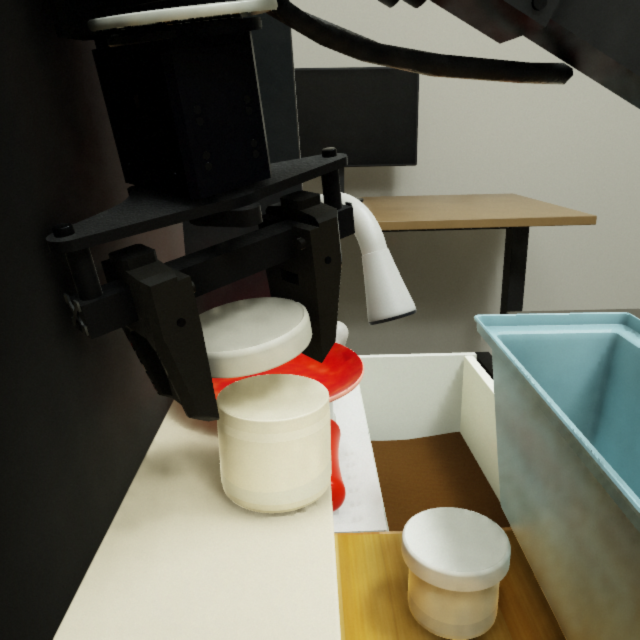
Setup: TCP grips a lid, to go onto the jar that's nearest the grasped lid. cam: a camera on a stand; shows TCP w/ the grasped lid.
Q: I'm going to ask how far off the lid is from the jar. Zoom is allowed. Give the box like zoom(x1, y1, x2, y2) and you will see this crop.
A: zoom(70, 200, 380, 510)
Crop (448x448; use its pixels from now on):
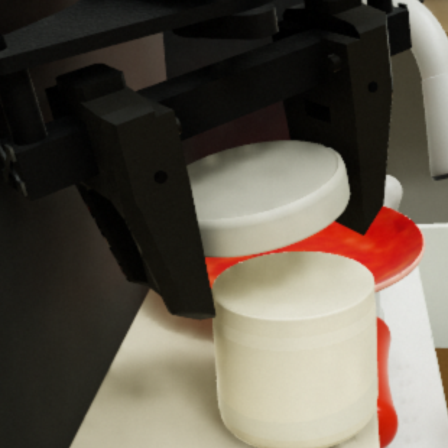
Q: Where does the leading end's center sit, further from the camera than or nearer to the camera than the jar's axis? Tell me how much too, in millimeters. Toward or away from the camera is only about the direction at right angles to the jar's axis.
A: 2.1 mm further
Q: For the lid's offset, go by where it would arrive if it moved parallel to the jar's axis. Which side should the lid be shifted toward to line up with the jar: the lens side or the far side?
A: the lens side
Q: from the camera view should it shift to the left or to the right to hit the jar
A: to the right
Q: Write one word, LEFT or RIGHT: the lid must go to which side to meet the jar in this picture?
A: RIGHT
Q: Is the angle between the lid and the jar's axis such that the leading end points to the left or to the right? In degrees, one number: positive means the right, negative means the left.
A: 9
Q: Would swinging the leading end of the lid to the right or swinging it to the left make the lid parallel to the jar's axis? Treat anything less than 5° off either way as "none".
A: left
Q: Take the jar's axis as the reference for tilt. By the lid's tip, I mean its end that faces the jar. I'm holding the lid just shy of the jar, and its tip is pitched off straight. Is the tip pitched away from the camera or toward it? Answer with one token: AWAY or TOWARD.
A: AWAY
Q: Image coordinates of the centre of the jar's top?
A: (293, 281)
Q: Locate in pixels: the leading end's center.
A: (256, 209)
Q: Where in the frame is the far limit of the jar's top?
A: (290, 250)
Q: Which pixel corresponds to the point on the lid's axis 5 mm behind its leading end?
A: (252, 191)
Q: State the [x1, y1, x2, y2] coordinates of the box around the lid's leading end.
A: [162, 169, 349, 258]
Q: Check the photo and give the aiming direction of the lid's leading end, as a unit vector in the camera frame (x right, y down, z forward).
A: [0.16, 0.90, 0.40]
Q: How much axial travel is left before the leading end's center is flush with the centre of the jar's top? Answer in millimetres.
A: 18.1 mm
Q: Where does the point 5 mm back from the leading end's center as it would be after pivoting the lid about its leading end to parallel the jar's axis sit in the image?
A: (255, 189)
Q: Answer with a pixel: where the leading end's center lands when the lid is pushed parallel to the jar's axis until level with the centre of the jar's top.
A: (260, 280)
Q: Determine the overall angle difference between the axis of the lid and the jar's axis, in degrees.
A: 10
